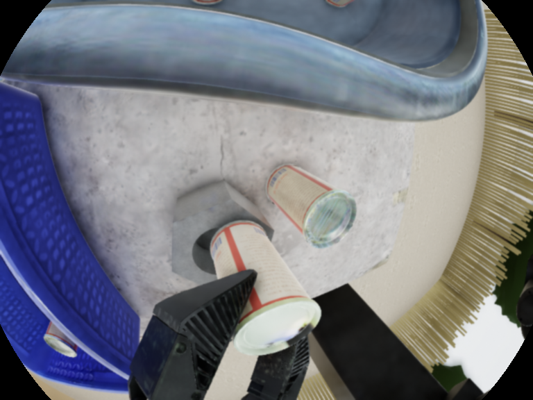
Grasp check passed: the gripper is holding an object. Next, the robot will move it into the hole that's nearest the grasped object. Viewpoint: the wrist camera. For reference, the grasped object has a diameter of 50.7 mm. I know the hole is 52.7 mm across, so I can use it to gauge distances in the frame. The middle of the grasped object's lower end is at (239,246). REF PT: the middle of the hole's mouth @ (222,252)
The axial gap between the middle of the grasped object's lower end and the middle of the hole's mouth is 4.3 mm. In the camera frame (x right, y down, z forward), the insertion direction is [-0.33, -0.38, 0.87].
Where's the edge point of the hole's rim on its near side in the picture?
(213,228)
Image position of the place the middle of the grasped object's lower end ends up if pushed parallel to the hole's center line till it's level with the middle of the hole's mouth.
(238,243)
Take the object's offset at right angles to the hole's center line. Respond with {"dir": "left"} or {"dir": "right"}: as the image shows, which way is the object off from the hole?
{"dir": "right"}
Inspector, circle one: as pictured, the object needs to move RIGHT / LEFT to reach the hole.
Left
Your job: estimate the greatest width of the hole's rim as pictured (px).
59 px
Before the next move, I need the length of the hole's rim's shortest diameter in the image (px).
47 px
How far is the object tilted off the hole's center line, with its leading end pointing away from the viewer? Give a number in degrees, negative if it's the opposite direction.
+1.1
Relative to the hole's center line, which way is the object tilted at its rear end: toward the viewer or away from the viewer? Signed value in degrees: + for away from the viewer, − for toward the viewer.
-1.1
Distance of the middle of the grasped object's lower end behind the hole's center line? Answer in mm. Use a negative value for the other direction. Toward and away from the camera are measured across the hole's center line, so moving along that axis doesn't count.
-4.4
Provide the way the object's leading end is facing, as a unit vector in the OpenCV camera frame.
[-0.34, -0.35, 0.87]
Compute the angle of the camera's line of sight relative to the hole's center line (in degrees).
37.7 deg
